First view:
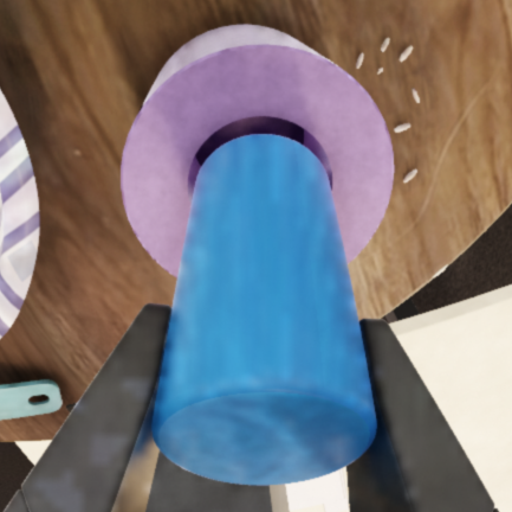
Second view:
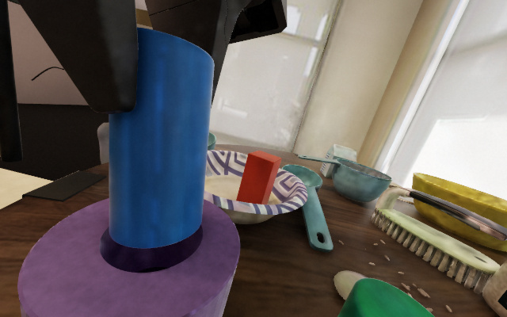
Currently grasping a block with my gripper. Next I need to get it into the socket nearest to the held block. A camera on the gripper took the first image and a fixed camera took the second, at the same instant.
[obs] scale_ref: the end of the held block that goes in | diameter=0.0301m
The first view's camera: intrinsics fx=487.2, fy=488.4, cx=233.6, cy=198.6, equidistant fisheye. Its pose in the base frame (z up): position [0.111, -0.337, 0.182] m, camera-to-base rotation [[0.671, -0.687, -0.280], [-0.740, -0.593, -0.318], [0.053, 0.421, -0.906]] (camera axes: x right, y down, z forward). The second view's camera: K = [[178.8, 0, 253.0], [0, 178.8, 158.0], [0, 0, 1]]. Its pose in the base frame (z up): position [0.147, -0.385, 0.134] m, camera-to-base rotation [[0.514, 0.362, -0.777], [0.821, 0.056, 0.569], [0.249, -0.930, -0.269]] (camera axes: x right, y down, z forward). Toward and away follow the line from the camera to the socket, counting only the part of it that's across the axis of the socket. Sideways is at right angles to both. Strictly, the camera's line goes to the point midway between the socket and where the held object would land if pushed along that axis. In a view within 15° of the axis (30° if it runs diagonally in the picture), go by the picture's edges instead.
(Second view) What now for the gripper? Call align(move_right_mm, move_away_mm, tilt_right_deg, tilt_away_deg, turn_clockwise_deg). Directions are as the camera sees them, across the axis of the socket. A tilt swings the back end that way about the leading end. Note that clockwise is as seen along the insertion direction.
align(-0.5, 0.2, 5, -10, 0)
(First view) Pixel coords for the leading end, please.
(262, 192)
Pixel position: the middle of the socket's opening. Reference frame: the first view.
(261, 186)
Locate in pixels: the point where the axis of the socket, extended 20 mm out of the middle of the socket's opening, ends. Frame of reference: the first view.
(271, 228)
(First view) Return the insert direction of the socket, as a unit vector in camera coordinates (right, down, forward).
[-0.05, -0.42, 0.91]
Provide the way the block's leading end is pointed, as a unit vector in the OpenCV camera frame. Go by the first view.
[0.03, -0.57, 0.82]
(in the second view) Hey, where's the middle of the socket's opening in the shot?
(157, 232)
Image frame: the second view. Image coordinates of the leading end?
(160, 224)
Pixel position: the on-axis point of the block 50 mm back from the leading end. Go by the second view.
(165, 84)
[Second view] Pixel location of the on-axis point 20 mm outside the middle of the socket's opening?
(163, 185)
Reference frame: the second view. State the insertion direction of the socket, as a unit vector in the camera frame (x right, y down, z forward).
[-0.25, 0.93, 0.27]
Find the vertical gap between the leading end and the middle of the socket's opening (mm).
4 mm
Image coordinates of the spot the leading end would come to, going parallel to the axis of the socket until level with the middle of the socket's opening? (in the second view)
(159, 232)
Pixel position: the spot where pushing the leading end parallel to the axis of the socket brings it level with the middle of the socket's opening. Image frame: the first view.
(260, 184)
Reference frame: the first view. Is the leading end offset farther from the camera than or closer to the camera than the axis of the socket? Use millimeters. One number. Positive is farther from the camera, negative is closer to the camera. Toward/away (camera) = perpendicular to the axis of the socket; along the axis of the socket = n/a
-1
